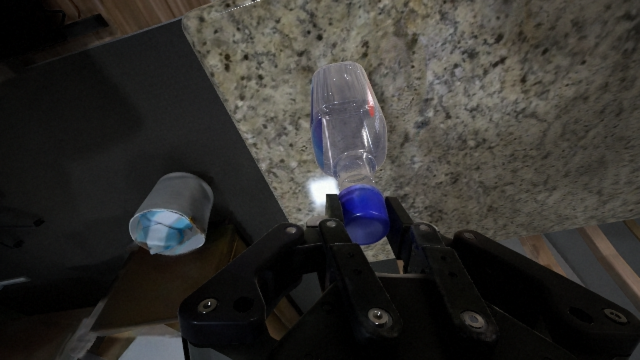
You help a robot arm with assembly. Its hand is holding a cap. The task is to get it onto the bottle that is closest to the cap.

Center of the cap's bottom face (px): x=359, y=202
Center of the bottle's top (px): x=357, y=186
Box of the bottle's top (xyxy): [338, 172, 375, 199]
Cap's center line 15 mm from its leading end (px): x=362, y=220
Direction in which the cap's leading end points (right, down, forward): [0.00, -0.64, 0.77]
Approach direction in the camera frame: [-0.01, -0.65, 0.76]
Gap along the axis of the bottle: 17 mm
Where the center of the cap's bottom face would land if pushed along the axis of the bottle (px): x=356, y=184
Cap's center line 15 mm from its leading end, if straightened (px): x=362, y=220
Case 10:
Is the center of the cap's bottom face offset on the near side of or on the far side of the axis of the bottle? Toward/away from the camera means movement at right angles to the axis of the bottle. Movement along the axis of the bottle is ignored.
Near side
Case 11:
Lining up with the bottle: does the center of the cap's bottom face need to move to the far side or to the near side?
Far side
